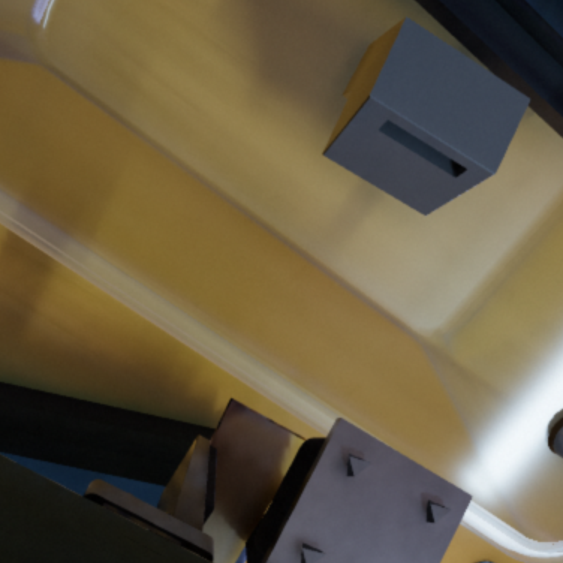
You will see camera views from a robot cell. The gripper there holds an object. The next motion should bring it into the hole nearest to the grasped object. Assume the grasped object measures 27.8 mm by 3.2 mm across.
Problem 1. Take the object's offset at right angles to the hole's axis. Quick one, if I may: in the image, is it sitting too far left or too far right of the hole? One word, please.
left
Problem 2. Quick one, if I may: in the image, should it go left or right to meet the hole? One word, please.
right
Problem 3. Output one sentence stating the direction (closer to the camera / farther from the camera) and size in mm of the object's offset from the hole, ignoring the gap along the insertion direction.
The object is 17.4 mm closer to the camera.
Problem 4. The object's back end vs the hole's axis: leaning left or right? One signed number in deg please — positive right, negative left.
-3
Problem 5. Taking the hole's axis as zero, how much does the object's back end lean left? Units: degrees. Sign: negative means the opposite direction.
3
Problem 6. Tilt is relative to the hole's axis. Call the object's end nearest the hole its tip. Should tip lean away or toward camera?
away
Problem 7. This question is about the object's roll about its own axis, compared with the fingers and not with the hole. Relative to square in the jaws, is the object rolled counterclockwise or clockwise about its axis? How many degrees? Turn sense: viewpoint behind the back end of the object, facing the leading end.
clockwise, 2°
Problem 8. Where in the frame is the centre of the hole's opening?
(422, 149)
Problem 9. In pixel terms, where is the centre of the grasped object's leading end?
(270, 417)
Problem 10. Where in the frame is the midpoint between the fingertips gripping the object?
(231, 494)
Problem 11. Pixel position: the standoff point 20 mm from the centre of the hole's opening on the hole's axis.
(397, 202)
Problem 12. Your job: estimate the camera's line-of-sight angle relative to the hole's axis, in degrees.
60°
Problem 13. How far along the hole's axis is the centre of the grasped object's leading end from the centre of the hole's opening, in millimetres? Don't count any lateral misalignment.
105.7 mm
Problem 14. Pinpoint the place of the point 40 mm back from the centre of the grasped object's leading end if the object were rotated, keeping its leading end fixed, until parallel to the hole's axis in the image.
(216, 533)
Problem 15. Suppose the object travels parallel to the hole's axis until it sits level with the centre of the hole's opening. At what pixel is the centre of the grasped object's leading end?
(414, 110)
